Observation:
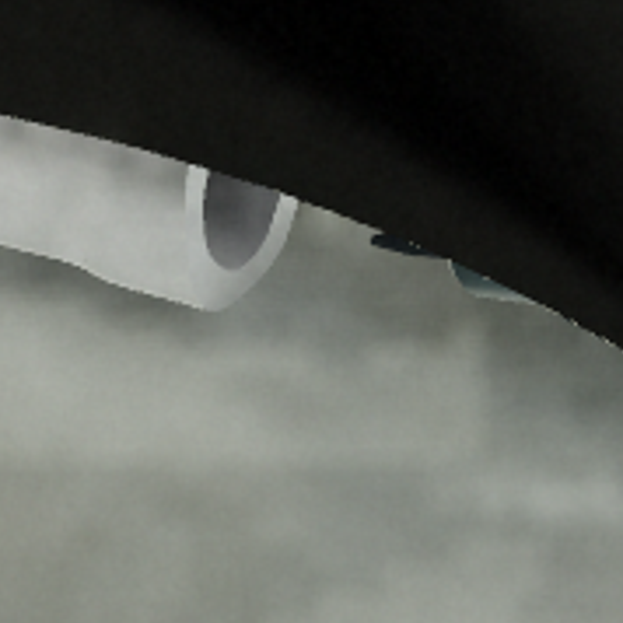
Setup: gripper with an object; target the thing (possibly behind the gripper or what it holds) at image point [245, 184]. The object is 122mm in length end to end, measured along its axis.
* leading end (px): (372, 240)
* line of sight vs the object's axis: 59°
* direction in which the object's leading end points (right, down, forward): [-0.82, -0.02, 0.58]
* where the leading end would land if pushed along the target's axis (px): (253, 213)
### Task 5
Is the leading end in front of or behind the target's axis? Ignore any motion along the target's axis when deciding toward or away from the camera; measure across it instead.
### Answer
behind
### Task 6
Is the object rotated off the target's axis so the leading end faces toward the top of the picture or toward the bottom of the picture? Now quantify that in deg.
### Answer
12° down
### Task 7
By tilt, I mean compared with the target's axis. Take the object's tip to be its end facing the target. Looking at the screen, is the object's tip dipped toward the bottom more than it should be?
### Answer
Yes
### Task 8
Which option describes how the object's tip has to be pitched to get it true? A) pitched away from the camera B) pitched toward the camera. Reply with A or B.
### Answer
B
